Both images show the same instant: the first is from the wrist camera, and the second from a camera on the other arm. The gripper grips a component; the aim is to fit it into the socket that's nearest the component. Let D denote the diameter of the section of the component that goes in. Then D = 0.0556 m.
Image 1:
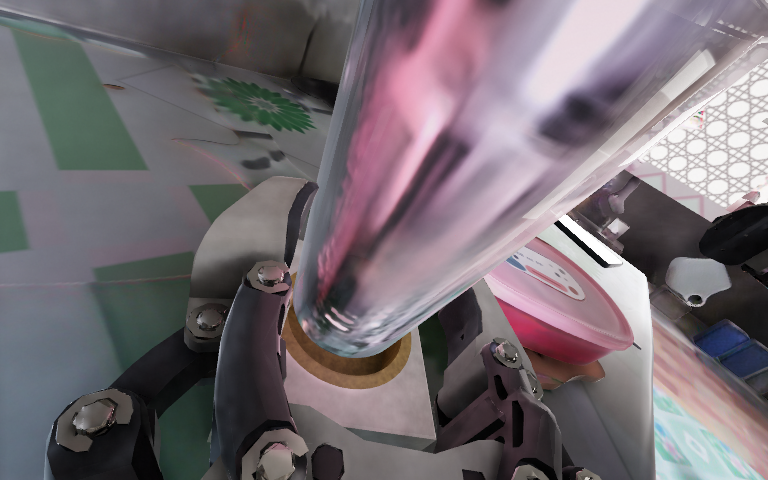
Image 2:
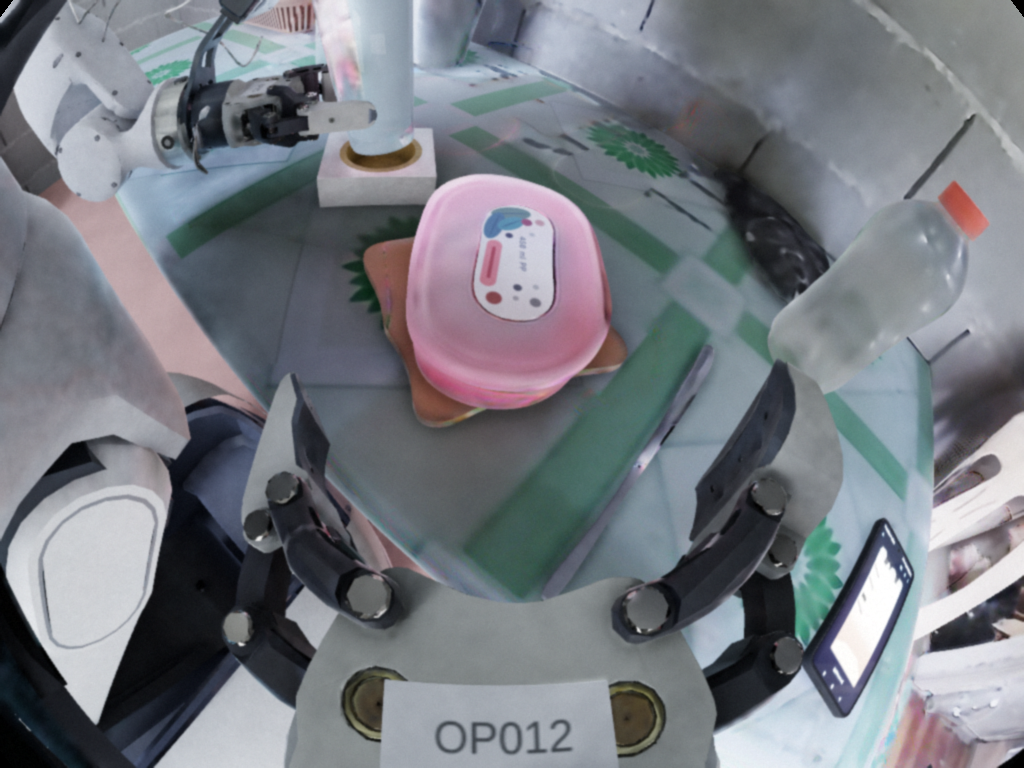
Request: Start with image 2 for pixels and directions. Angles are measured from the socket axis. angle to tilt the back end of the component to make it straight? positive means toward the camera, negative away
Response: +4°
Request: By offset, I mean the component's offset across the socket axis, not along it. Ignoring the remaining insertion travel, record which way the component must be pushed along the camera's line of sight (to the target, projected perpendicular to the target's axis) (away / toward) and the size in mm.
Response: Toward, 2.4 mm
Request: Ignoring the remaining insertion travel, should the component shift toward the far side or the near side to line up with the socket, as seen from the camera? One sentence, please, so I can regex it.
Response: It should shift toward the near side.
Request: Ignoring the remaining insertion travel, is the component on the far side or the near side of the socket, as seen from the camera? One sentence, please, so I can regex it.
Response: It is on the far side.
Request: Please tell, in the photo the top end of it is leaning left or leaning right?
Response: left
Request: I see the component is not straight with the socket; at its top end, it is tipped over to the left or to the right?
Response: It is tipped to the left.
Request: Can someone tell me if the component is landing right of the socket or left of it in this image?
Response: It's landing right of it.
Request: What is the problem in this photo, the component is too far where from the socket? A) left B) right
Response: B
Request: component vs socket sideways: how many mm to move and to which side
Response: 1.6 mm, left
